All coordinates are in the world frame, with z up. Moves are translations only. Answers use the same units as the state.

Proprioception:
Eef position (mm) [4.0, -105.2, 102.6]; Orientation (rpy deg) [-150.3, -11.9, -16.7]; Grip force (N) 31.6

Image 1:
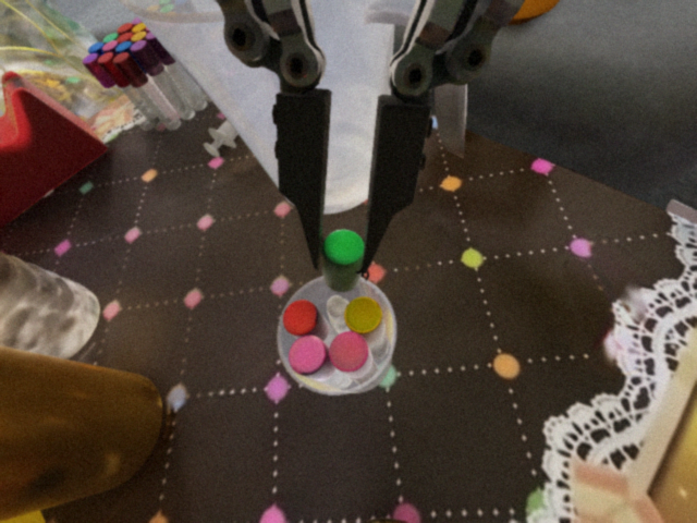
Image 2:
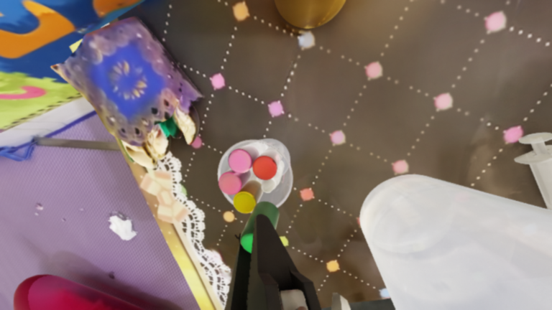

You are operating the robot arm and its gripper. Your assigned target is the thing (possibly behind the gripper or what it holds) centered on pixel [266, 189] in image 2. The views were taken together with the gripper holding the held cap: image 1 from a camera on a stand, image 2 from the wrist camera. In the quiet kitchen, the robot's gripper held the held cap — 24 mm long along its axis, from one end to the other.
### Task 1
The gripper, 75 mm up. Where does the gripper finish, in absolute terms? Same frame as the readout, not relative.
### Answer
[4.0, -105.2, 177.6]
